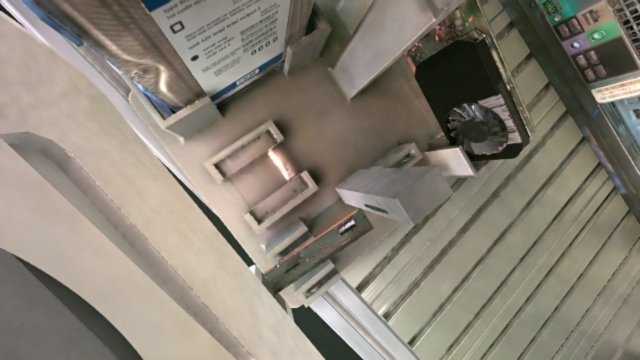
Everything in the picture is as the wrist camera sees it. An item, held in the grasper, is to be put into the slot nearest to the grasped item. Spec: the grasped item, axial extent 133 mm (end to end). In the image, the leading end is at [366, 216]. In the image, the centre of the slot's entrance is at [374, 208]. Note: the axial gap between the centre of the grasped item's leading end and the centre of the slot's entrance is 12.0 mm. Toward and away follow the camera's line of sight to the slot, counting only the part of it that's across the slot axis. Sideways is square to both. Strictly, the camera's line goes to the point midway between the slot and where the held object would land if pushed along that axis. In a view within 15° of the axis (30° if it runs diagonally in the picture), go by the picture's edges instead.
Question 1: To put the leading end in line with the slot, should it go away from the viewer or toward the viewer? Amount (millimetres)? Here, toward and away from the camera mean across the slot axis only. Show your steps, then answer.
Leading end at [366, 216], slot at [374, 208]
Gap along the axis ≈ 12.0 mm
Pushed straight in, it lands at [383, 202]
Its miss has a component of 10.2 px toward the viewer
Scale that way ≈ 0.52 px/mm
Offset = 10.2 / 0.52 = 19.6 mm
Final answer: away, 19.6 mm
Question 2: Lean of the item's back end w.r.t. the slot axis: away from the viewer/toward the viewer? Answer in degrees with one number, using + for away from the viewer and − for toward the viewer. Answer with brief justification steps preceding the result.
If it were straight, the item would be seen about 76° from end-on
It's seen about 90° from end-on
Its back end leans 90 - 76 = 14° away from the viewer, so its leading end points toward the viewer
Final answer: 14
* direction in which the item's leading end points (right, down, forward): [0.82, -0.57, -0.07]
